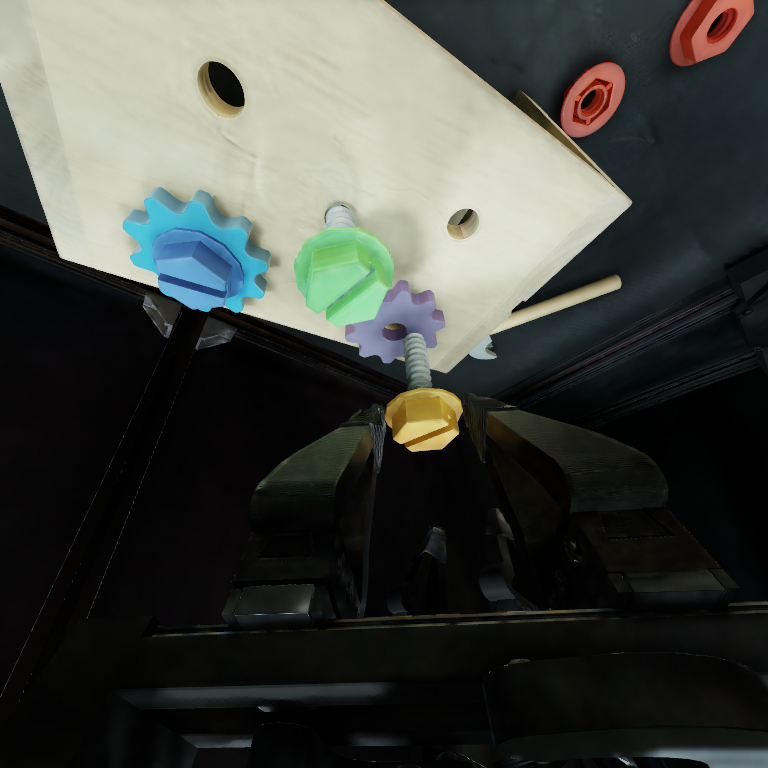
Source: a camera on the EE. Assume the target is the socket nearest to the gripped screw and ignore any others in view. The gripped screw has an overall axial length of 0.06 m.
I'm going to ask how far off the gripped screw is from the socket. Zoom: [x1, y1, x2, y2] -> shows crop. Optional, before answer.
[350, 290, 480, 420]
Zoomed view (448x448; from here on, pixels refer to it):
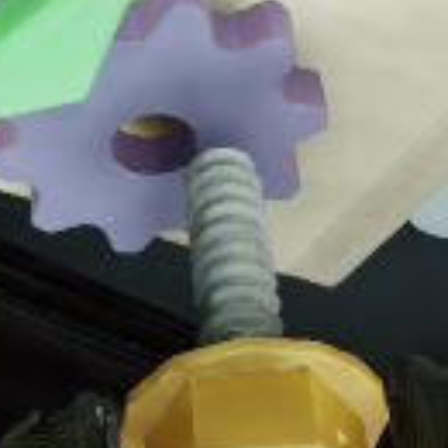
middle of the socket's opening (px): (153, 146)
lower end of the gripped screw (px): (218, 171)
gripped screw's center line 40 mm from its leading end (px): (243, 376)
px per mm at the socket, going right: 6.4
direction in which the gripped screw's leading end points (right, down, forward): [-0.02, -0.76, 0.65]
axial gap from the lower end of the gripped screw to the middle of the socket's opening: 4.0 mm
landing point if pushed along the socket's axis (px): (216, 153)
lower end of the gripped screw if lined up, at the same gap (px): (155, 165)
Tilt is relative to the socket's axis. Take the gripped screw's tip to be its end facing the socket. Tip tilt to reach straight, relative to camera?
6° toward the camera.
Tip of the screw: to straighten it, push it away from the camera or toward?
Toward
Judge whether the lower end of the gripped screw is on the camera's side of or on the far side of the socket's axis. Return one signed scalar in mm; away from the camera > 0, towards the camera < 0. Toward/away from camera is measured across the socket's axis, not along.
3.2
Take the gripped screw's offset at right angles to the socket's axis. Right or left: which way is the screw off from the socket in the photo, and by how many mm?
Right, 9.6 mm
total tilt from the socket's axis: 6°
